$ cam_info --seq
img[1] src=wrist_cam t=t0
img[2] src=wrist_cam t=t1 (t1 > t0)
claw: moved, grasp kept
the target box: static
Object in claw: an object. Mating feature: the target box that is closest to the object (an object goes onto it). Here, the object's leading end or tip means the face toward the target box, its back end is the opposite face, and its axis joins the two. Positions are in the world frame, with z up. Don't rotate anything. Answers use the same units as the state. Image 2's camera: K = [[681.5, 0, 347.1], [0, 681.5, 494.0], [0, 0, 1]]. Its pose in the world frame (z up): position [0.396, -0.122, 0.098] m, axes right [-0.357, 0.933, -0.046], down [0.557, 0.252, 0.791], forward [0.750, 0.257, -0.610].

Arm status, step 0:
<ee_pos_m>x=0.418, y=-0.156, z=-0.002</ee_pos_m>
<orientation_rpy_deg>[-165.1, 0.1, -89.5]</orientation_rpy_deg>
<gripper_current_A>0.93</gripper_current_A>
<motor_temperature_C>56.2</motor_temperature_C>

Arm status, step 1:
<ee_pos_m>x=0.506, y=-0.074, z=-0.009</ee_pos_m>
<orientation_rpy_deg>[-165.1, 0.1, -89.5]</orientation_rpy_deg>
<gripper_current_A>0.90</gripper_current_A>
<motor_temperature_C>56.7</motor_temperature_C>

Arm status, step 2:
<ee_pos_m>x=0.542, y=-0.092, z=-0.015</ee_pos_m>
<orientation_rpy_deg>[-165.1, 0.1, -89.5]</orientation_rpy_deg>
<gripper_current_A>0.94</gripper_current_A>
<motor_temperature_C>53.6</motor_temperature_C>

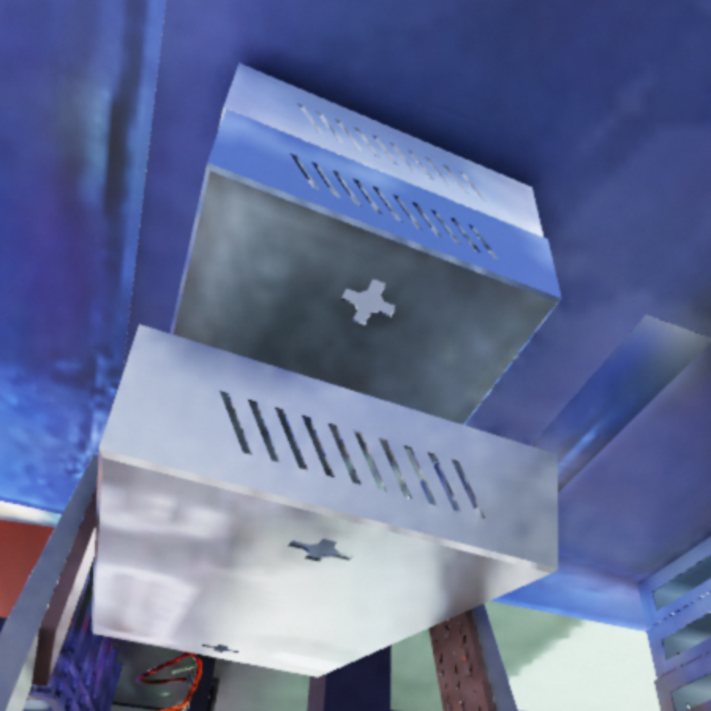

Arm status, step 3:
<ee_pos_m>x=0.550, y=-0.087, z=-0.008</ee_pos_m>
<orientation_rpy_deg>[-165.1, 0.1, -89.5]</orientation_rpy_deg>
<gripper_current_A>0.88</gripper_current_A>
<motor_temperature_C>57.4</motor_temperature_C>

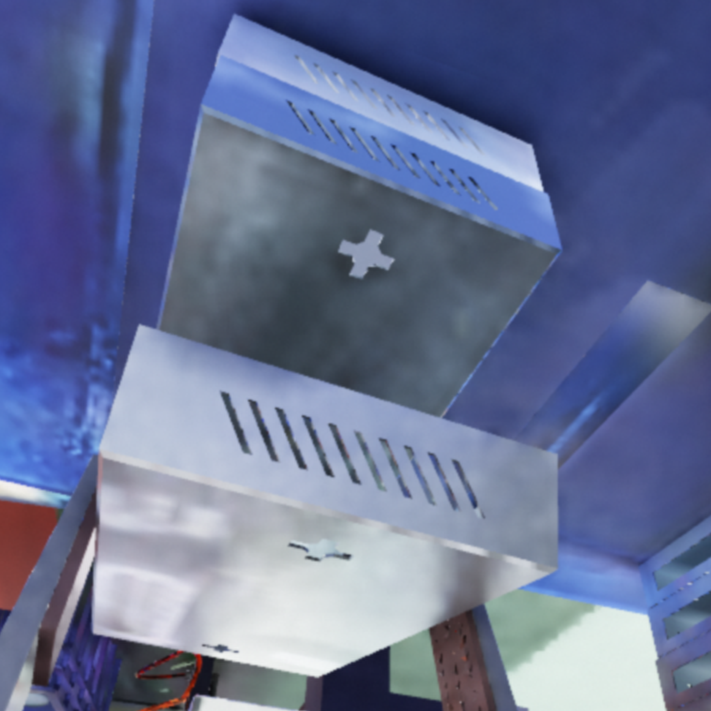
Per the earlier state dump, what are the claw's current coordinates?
x=0.550, y=-0.087, z=-0.008

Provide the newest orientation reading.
[-165.1, 0.1, -89.5]
